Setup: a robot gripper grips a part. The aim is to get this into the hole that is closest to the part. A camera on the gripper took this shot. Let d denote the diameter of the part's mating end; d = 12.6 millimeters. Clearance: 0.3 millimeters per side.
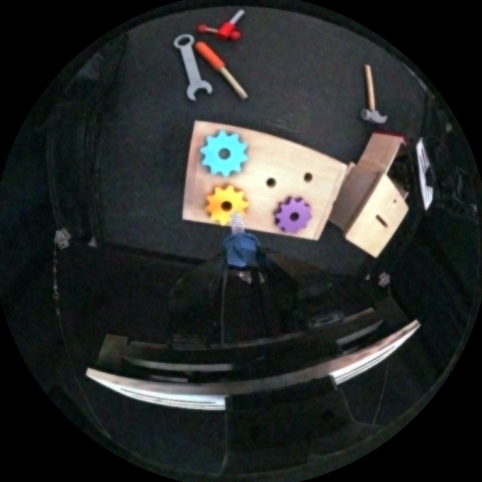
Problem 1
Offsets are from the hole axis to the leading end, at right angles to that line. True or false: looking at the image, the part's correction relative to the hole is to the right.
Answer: False

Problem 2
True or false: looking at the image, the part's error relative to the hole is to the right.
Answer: True

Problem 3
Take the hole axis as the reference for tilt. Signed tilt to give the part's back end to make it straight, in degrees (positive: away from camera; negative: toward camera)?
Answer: -14°
